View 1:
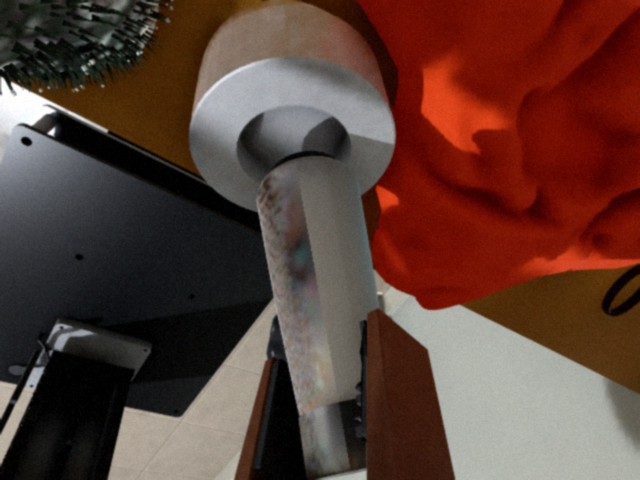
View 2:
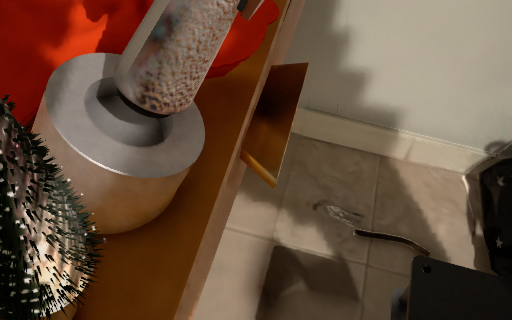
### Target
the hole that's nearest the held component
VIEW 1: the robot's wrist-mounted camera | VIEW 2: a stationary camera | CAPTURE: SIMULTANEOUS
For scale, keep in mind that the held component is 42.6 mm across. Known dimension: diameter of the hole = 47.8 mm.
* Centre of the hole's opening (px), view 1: [294, 153]
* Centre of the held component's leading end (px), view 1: [304, 176]
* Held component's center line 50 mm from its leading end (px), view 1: [323, 282]
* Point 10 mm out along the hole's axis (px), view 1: [295, 170]
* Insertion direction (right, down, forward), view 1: [-0.07, -0.81, 0.58]
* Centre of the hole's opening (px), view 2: [130, 110]
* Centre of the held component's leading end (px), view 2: [145, 98]
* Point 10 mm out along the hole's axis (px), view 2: [136, 97]
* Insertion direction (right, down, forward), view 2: [-0.46, 0.60, 0.65]
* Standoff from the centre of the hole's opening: 5.9 mm
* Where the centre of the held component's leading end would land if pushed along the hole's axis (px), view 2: [142, 105]
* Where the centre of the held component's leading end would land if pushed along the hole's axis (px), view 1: [304, 166]
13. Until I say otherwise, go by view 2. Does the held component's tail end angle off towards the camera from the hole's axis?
No
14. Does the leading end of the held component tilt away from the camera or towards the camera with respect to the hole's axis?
Towards
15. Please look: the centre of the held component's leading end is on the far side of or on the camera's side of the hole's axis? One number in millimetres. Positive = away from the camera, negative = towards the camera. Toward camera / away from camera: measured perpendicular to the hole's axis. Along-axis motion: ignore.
7.7
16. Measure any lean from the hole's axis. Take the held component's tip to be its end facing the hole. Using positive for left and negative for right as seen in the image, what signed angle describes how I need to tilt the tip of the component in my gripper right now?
-2°
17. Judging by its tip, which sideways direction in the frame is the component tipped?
Left
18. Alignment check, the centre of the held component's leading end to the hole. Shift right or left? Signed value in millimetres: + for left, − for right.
4.3
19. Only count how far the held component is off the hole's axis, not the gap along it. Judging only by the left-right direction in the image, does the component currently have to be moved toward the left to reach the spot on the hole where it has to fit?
Yes
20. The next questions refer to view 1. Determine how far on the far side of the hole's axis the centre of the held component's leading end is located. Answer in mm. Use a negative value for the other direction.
8.0
